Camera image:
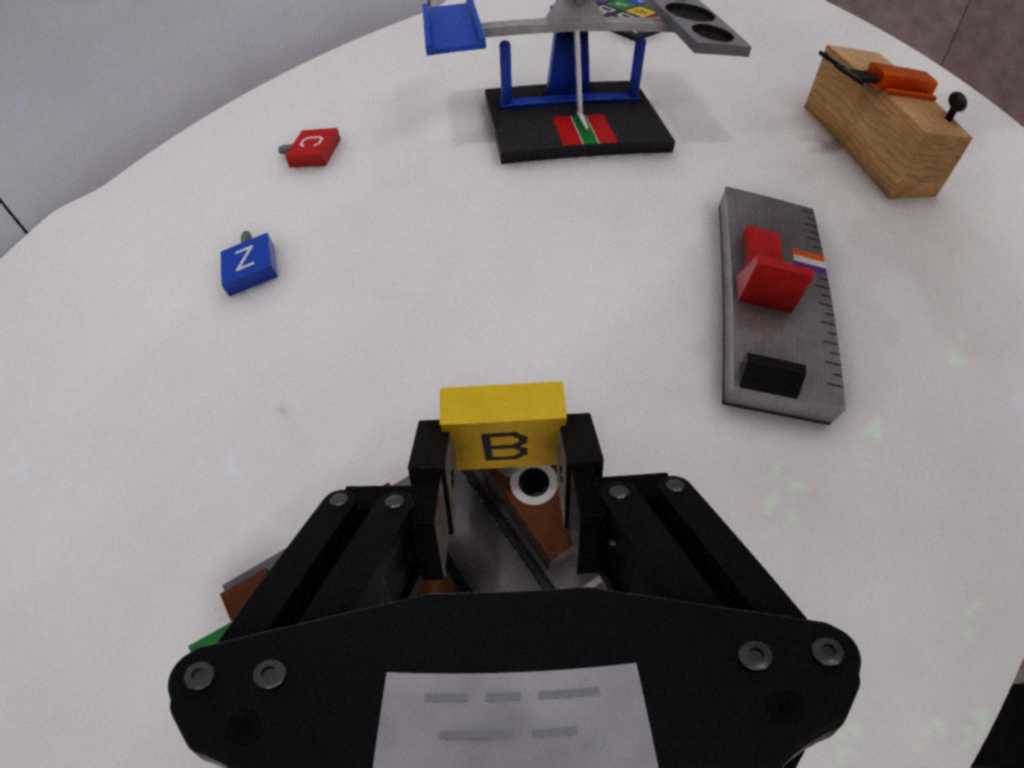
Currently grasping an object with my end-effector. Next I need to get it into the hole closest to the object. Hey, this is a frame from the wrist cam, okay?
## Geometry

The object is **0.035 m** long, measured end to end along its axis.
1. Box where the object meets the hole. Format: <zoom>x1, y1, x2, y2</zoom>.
<zoom>430, 430, 560, 560</zoom>
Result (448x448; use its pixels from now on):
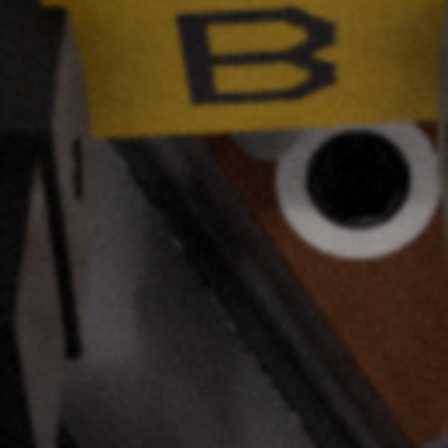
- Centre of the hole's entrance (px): (358, 179)
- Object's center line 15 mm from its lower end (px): (261, 49)
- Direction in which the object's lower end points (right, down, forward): [0.03, 0.54, 0.84]
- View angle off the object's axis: 23°
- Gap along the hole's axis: 15 mm
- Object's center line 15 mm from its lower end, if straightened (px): (262, 61)
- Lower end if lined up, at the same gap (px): (362, 118)
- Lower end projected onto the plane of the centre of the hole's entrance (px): (273, 194)
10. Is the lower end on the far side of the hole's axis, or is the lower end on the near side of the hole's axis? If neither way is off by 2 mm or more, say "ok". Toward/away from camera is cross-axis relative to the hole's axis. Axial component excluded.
ok
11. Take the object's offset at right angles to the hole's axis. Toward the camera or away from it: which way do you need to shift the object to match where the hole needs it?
Away
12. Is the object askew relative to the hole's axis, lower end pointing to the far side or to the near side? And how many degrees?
4° to the near side
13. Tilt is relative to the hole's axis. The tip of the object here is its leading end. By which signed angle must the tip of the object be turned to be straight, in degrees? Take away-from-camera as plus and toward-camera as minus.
+4°
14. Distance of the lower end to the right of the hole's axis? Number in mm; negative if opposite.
-7
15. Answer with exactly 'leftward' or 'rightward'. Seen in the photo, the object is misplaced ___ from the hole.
leftward
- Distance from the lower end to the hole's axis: 7 mm
